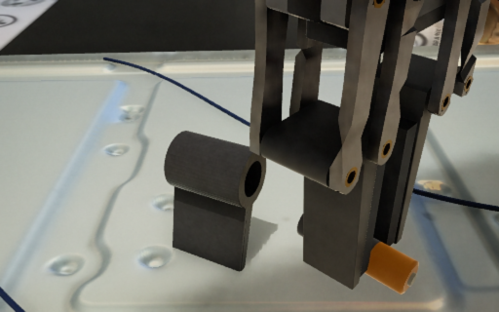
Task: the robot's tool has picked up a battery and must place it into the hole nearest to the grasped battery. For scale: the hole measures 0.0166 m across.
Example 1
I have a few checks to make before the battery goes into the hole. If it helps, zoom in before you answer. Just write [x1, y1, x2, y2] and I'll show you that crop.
[210, 42, 480, 312]
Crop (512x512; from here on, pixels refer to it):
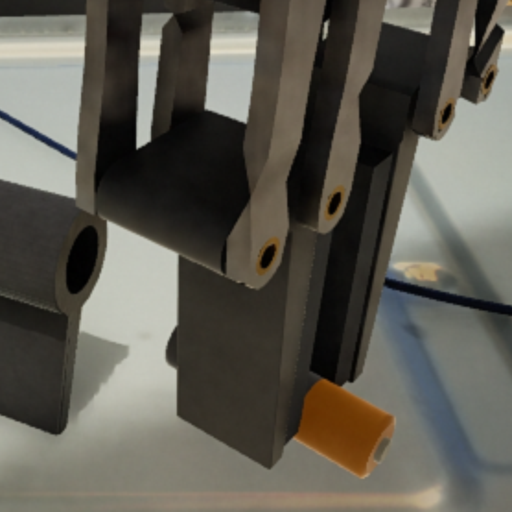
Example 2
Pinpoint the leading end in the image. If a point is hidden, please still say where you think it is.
(180, 336)
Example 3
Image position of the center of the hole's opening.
(82, 259)
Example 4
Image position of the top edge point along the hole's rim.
(92, 225)
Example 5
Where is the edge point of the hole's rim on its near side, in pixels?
(68, 255)
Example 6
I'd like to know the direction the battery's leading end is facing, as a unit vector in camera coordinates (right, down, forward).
[-0.75, -0.39, 0.54]
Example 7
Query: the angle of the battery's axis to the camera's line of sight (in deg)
66
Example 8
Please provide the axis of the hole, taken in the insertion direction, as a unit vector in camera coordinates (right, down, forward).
[-0.88, -0.23, 0.41]
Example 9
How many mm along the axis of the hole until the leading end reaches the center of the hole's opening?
27.8 mm
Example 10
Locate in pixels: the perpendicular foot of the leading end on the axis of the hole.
(192, 291)
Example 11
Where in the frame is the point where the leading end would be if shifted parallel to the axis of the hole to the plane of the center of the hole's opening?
(72, 303)
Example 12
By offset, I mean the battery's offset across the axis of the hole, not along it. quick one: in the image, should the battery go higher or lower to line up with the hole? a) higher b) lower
a
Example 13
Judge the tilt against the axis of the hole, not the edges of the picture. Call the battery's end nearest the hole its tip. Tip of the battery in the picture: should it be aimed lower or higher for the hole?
lower
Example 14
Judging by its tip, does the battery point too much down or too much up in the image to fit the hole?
up
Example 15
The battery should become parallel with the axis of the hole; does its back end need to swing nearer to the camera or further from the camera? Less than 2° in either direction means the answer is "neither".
further
